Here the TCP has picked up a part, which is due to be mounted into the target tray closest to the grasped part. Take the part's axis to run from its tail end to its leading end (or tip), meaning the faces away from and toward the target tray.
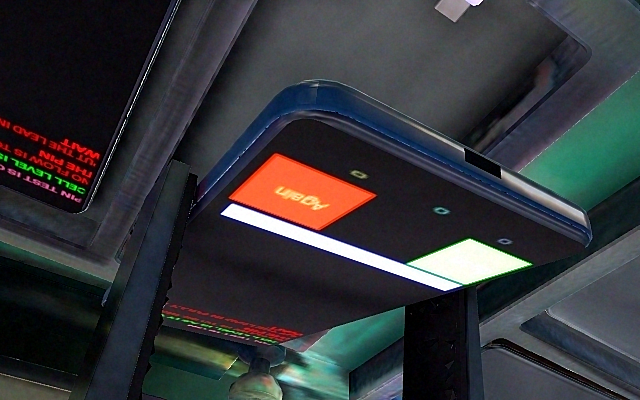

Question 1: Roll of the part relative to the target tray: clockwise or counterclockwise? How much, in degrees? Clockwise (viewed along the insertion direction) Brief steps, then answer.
Across its leading end, its midline runs from (161, 225) to (372, 291)
Matched to the target tray, that would run from (160, 225) to (373, 291)
So it's rolled about 1° clockwise
Answer: 1 deg clockwise

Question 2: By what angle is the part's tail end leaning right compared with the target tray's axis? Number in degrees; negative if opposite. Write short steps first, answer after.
Leading end at (277, 261)
10 mm back along its center line: (272, 293)
If it were straight, that would be at (273, 288)
The difference has a component of 1.0 px left
At about 3.45 px/mm, that's 1.0 / 3.45 = 0.3 mm
Its tail end leans asin(0.3 / 10) = 2° that way, so its leading end points right
Answer: -2

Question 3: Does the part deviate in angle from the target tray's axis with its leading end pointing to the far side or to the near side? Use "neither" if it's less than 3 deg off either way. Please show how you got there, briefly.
Leading end at (277, 261)
10 mm back along its center line: (272, 293)
If it were straight, that would be at (273, 288)
The difference has a component of 7.0 px to the far side
At about 2.11 px/mm, that's 7.0 / 2.11 = 3.3 mm
Its tail end leans asin(3.3 / 10) = 19° that way, so its leading end points to the near side
Answer: Near side

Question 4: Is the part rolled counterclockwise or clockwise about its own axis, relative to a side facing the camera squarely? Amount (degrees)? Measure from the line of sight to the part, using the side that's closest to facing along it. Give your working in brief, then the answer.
Across its leading end, its midline runs from (161, 225) to (372, 291)
Square to the camera, that would run from (158, 244) to (393, 278)
So it's rolled about 24° clockwise
Answer: 24 deg clockwise

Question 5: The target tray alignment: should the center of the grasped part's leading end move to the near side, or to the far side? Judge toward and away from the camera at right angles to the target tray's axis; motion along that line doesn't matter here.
Near side

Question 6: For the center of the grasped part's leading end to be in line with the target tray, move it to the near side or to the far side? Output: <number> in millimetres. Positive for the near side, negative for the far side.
1.3

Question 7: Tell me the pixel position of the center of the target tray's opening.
(306, 177)

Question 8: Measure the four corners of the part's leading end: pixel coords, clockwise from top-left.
(307, 56), (599, 209), (267, 329), (105, 289)

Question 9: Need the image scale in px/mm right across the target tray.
2.8

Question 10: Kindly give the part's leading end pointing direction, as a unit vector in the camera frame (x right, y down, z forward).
[0.10, -0.87, 0.48]

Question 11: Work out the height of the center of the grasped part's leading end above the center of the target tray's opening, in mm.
39.6

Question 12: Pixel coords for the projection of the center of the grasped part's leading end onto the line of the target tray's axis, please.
(299, 261)

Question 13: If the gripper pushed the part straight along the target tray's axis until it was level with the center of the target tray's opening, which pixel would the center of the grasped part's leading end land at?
(288, 178)
